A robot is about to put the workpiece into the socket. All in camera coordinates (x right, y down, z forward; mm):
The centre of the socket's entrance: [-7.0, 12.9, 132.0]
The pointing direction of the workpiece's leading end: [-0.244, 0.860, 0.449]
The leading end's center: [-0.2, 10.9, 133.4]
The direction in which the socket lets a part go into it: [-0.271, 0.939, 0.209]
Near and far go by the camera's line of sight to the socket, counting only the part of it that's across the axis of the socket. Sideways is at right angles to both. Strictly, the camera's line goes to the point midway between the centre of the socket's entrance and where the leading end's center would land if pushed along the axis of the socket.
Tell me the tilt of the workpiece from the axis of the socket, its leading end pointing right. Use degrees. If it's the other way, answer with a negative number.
0
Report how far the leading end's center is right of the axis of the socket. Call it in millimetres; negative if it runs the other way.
6.1
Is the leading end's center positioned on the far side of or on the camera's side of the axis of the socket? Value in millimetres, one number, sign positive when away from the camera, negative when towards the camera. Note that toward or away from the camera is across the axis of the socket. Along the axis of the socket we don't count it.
2.1
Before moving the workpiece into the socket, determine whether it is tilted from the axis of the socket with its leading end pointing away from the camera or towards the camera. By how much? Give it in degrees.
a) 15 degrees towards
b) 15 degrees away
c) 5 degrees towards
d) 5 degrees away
b
